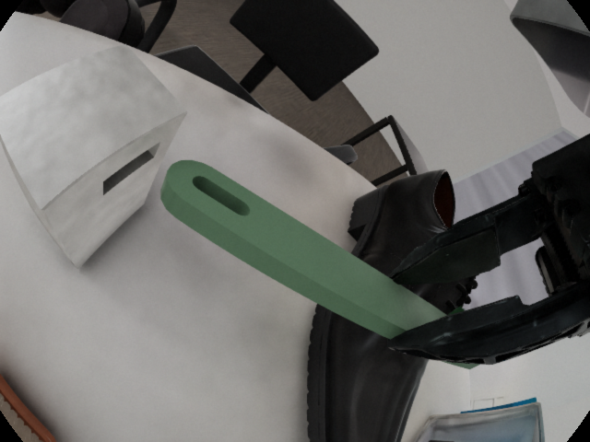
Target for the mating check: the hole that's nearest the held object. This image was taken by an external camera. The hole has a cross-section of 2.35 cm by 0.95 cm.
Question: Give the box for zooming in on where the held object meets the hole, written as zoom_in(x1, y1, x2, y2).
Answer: zoom_in(0, 40, 330, 370)
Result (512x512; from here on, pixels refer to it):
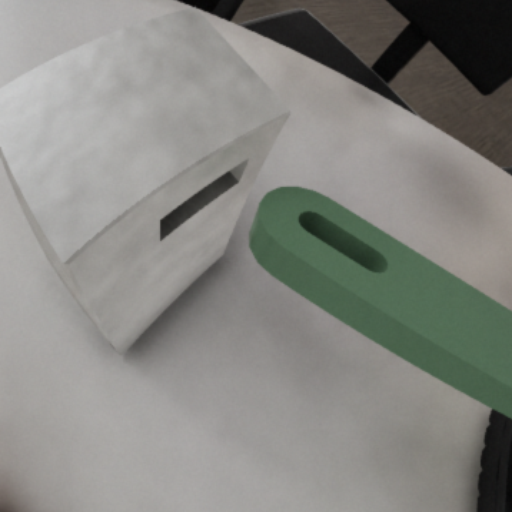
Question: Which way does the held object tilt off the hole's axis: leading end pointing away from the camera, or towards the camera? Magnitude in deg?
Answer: 6° away
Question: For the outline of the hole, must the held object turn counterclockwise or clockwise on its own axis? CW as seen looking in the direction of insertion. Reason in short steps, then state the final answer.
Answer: Across its leading end, its midline runs from (256,222) to (267,192)
Matched to the hole, that would run from (259,219) to (264,195)
So it's rolled about 17° clockwise
Final answer: counterclockwise
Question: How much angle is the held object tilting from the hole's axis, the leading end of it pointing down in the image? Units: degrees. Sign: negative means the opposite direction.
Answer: 13
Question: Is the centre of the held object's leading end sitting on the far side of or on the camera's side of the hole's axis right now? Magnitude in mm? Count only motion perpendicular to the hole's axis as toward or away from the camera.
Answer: 0.1 mm to the camera's side
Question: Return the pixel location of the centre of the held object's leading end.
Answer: (261,207)
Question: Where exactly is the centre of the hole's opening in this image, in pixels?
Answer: (203,198)
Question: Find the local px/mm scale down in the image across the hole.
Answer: 5.0
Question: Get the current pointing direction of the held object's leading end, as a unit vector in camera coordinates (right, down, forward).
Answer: [-0.81, -0.52, -0.26]
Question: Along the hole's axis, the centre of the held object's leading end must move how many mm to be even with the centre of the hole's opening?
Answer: 10.3 mm
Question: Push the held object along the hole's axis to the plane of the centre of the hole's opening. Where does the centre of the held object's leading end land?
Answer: (230,172)
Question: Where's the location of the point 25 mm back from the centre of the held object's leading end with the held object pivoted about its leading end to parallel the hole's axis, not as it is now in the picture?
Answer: (347,296)
